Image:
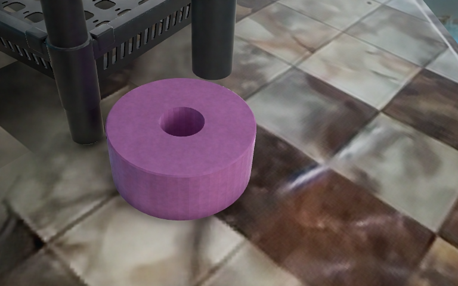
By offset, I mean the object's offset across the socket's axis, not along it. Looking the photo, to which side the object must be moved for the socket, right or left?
Left
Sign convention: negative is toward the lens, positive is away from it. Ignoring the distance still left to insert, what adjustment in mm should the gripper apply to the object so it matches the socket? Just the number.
3.5
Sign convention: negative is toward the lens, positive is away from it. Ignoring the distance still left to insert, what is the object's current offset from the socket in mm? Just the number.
-3.5
